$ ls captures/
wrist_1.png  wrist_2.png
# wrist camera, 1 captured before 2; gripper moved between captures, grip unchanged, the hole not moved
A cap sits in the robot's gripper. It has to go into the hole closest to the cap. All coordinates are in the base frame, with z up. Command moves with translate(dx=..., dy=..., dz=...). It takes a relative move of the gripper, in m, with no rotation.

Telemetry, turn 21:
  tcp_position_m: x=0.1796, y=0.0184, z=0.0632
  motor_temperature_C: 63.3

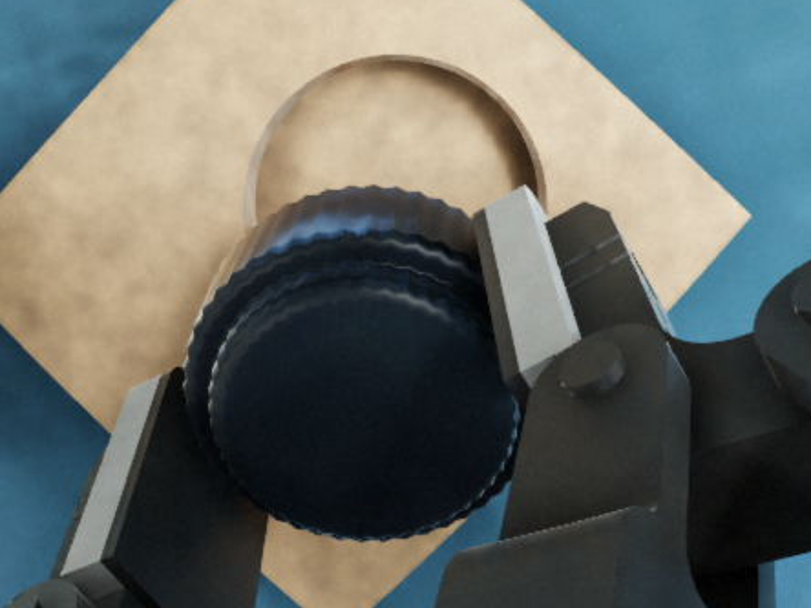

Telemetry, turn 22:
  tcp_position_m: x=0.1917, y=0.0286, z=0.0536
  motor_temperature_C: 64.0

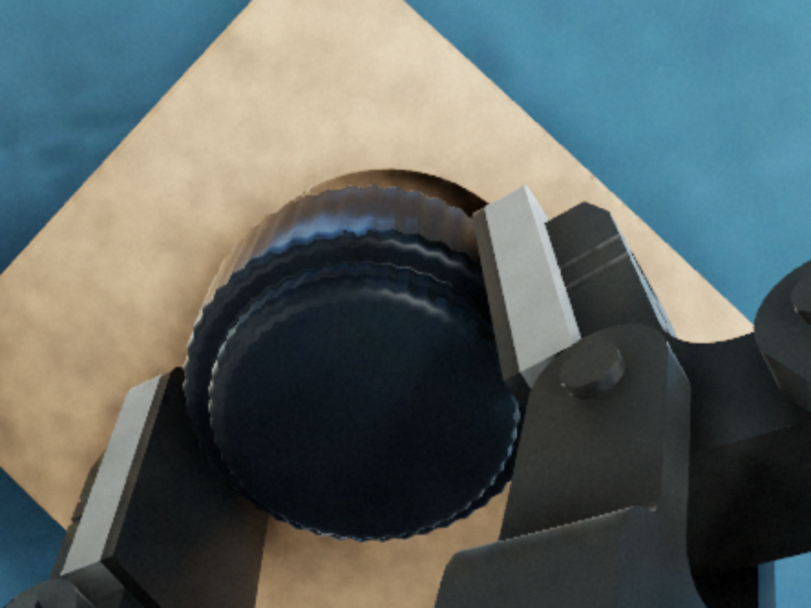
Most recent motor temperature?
64.0 C
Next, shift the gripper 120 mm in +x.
translate(dx=0.1200, dy=0.0000, dz=0.0000)
